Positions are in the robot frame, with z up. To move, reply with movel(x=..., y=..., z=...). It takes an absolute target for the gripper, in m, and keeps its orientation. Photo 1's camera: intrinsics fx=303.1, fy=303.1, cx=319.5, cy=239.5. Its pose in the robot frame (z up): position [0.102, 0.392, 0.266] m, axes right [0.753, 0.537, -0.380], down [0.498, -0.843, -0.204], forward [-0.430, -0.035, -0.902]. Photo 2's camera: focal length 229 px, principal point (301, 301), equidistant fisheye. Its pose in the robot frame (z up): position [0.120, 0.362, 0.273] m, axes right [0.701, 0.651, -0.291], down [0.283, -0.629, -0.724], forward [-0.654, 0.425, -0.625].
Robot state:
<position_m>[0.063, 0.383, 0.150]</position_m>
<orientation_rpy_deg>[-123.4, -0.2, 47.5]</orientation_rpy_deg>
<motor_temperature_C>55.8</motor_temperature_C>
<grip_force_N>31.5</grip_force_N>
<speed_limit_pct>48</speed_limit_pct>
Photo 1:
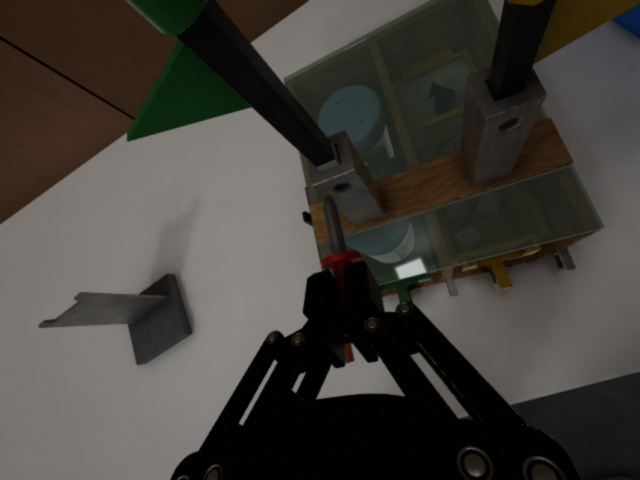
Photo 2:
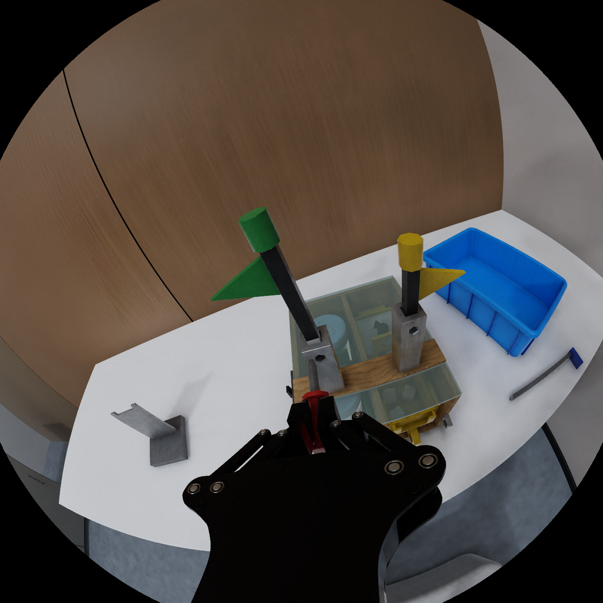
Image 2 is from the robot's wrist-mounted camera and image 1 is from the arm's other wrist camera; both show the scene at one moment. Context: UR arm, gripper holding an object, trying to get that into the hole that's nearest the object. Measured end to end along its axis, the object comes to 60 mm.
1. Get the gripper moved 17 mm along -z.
movel(x=0.063, y=0.383, z=0.133)
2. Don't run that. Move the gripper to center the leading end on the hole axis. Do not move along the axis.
movel(x=0.066, y=0.387, z=0.140)
